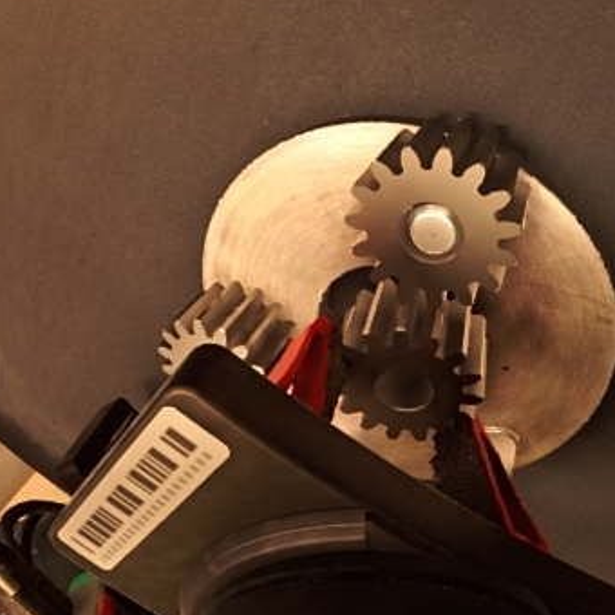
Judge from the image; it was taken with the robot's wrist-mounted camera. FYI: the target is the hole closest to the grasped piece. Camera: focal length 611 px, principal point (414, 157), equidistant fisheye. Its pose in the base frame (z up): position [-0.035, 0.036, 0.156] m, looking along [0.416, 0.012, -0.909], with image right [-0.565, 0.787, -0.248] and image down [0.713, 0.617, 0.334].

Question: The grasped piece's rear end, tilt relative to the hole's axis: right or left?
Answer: Right
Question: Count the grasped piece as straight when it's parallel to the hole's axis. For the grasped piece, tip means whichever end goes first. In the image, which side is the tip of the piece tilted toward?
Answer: Left
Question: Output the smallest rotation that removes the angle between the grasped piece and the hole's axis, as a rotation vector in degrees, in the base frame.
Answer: [7, 2, 0]
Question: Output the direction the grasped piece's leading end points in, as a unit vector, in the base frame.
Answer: [0.04, -0.12, -0.99]
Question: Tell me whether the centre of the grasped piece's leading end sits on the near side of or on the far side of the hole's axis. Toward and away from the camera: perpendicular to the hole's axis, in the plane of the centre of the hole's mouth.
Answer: Near side
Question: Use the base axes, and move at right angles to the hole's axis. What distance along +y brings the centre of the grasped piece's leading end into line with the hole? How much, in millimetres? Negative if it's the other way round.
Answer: -3.0
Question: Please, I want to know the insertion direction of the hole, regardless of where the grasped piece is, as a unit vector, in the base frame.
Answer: [0.00, 0.00, -1.00]
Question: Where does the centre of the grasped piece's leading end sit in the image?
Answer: (415, 332)
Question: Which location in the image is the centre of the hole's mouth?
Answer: (393, 335)
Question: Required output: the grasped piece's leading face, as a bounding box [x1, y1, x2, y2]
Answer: [346, 273, 486, 383]
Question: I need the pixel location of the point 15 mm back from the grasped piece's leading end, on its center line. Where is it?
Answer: (408, 365)
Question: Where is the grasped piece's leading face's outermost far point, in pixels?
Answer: (393, 378)
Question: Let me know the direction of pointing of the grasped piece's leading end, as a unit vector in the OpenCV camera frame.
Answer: [0.13, -0.38, 0.92]
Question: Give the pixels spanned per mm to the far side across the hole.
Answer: 2.4
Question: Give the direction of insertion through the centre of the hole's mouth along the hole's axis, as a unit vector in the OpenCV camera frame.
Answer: [0.25, -0.33, 0.91]
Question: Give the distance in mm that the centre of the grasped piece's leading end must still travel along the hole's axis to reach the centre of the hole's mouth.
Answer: 4.9 mm
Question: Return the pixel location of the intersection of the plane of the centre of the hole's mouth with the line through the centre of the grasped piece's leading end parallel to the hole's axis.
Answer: (419, 323)
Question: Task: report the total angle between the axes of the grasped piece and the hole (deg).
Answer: 7
